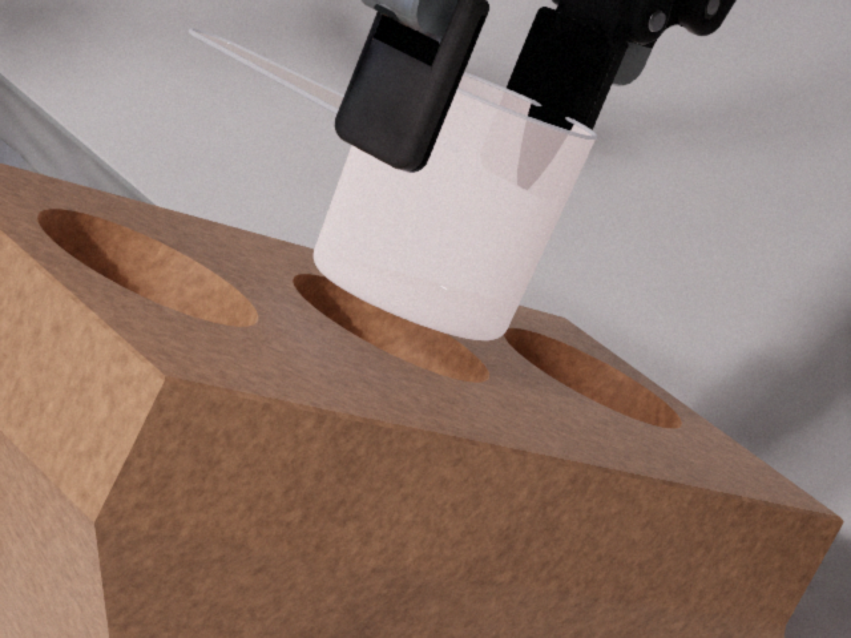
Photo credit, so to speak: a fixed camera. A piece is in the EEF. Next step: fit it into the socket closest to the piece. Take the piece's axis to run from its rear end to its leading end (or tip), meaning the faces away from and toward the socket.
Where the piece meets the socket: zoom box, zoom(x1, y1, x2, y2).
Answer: zoom(200, 0, 640, 440)
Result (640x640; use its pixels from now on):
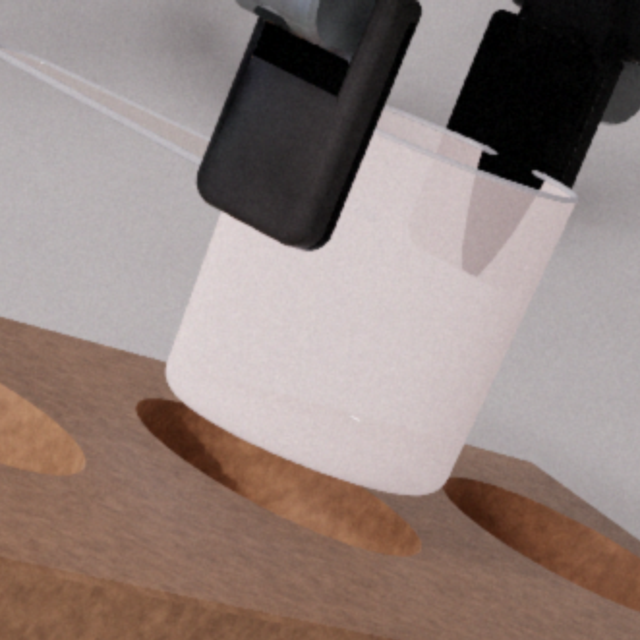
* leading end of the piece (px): (299, 440)
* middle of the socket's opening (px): (279, 476)
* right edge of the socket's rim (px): (421, 549)
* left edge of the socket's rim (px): (137, 403)
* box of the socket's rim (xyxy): [136, 398, 421, 556]
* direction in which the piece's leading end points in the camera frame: [-0.38, 0.91, 0.17]
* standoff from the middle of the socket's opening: 6.1 mm
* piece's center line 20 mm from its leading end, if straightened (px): (361, 319)
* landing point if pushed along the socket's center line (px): (280, 476)
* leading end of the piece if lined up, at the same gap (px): (298, 439)
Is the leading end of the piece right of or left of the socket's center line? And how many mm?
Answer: 0.2 mm right
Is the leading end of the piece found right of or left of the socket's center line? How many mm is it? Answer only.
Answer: 0.2 mm right
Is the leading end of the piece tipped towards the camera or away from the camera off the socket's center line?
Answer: towards
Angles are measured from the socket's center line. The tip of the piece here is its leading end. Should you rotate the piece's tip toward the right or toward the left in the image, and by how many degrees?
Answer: Toward the left, 4.7°
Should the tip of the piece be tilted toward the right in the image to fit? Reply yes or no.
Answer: no
